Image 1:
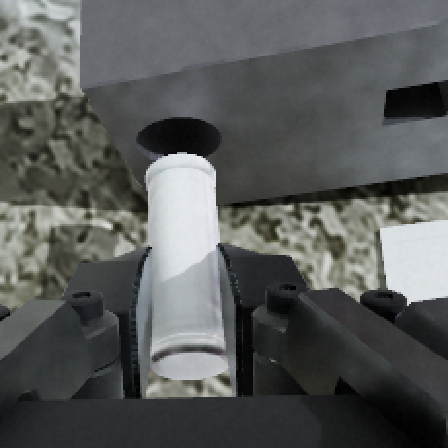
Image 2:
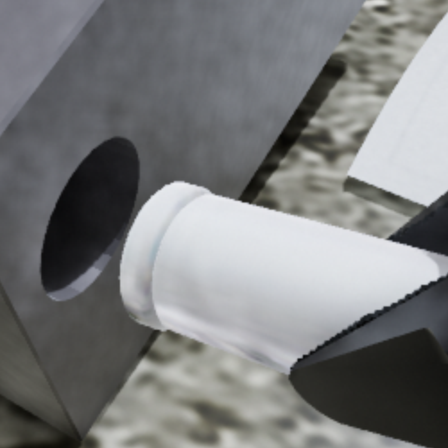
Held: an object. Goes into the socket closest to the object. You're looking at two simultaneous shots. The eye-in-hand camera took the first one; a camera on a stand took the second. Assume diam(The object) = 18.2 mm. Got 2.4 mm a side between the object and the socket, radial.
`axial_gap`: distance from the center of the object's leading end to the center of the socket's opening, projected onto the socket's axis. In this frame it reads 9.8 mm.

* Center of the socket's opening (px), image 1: [178, 141]
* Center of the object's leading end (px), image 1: [180, 174]
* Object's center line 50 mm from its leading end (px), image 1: [190, 353]
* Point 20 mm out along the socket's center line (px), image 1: [182, 208]
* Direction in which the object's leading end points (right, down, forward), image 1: [-0.04, -0.84, 0.54]
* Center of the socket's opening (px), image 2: [92, 220]
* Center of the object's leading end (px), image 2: [159, 252]
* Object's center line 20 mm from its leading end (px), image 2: [315, 302]
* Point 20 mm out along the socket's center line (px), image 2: [234, 283]
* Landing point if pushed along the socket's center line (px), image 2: [92, 222]
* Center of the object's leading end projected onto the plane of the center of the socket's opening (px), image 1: [178, 142]

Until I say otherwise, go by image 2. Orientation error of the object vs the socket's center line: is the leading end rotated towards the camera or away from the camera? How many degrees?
Away, 8 deg

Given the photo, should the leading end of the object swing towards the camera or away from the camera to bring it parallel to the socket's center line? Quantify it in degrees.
Towards, 8 deg

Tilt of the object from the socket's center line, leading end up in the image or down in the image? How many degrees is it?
Down, 6 deg

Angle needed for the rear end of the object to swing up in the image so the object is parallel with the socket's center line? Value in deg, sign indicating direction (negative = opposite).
-6

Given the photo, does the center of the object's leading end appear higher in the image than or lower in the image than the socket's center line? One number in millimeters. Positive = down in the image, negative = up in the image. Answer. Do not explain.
0.3

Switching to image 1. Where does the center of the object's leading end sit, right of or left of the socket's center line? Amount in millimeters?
0.0 mm
